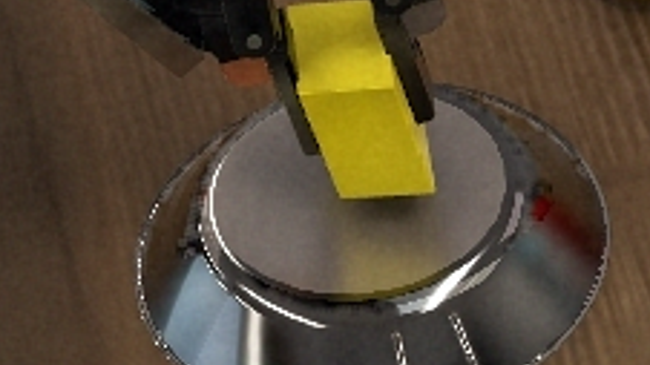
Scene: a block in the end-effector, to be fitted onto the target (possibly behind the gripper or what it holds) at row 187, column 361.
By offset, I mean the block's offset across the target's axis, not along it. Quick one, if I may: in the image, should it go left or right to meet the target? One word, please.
left

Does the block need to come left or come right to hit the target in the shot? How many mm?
Left, 7 mm

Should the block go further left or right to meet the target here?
left

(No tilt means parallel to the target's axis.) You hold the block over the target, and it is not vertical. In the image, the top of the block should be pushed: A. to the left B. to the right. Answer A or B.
B

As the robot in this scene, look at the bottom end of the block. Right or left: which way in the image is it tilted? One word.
right

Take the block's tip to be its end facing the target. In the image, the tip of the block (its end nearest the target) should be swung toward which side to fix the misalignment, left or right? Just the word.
left

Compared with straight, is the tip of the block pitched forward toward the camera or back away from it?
The tip is pitched forward toward the camera.

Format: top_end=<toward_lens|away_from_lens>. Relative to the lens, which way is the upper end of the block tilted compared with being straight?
top_end=away_from_lens

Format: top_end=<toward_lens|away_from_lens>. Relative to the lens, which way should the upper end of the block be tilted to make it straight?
top_end=toward_lens

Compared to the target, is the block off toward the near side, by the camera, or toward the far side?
Toward the far side, 2 mm.

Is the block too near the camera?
No

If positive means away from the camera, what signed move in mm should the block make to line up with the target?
-2 mm
